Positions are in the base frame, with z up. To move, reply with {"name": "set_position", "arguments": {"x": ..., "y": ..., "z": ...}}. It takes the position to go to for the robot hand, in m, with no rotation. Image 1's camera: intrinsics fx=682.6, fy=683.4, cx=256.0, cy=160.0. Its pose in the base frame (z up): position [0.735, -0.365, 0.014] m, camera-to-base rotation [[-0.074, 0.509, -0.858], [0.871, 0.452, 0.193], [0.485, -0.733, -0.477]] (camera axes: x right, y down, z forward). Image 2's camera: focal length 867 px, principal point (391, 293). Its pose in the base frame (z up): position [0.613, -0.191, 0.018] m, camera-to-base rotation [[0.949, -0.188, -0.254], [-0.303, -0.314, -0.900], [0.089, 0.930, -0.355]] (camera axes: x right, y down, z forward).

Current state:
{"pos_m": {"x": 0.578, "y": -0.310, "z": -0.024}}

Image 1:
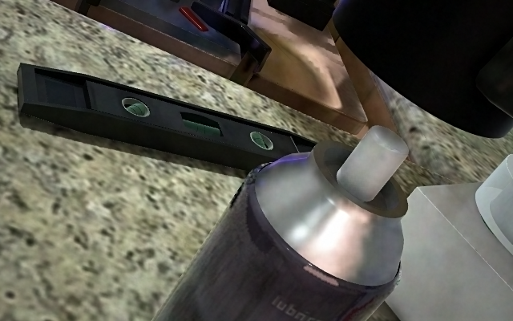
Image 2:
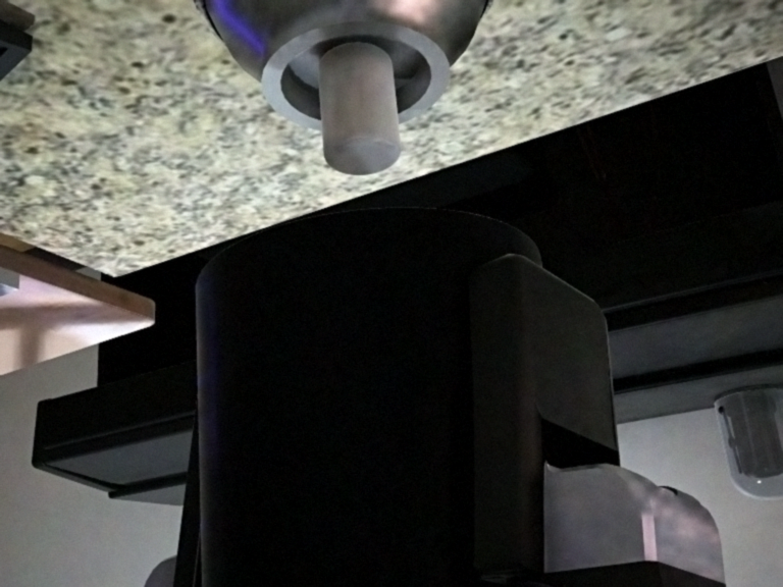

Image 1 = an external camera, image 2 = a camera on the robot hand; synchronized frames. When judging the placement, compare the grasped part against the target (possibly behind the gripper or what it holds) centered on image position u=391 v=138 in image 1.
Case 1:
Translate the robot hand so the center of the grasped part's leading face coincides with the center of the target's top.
{"name": "set_position", "arguments": {"x": 0.580, "y": -0.306, "z": -0.043}}

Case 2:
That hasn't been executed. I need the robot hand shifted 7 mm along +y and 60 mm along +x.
{"name": "set_position", "arguments": {"x": 0.638, "y": -0.303, "z": -0.024}}
